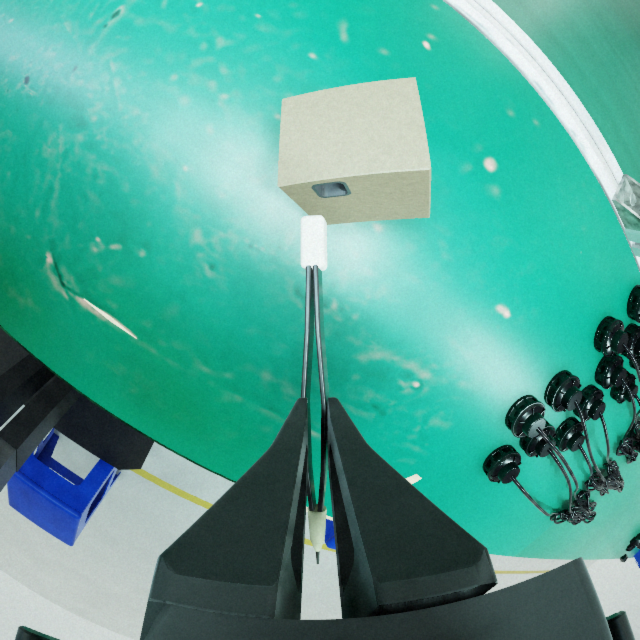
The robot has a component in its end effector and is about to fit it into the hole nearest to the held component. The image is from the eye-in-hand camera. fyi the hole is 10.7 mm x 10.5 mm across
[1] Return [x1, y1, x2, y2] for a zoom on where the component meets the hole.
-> [210, 160, 380, 330]
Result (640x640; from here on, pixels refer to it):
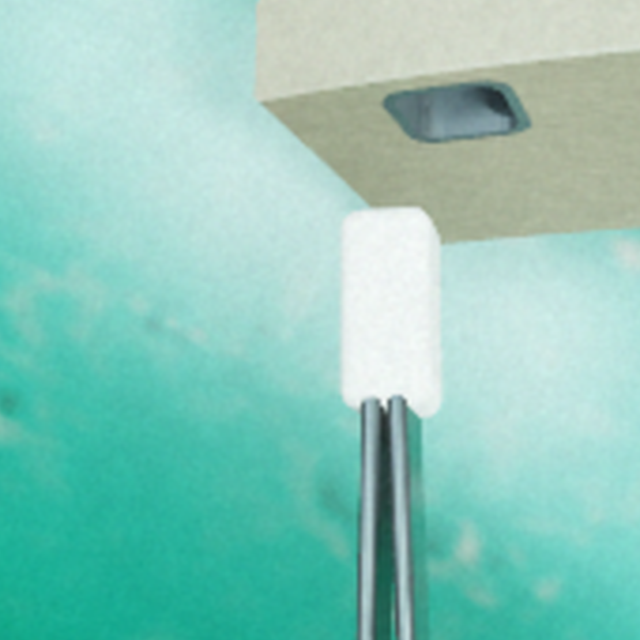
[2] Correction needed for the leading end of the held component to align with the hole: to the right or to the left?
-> right
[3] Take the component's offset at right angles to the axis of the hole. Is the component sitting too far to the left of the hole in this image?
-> Yes
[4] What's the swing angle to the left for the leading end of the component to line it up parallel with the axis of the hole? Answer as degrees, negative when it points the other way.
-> 0
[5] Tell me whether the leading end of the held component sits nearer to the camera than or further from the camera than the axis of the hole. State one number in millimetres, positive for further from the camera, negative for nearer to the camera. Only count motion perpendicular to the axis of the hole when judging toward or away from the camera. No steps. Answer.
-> 0
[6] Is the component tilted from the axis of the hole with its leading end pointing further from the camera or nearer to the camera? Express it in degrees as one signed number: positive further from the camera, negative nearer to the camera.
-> -1
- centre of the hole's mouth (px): [458, 113]
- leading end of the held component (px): [391, 218]
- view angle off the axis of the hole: 65°
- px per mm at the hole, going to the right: 10.3
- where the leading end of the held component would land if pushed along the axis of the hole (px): [391, 112]
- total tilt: 1°
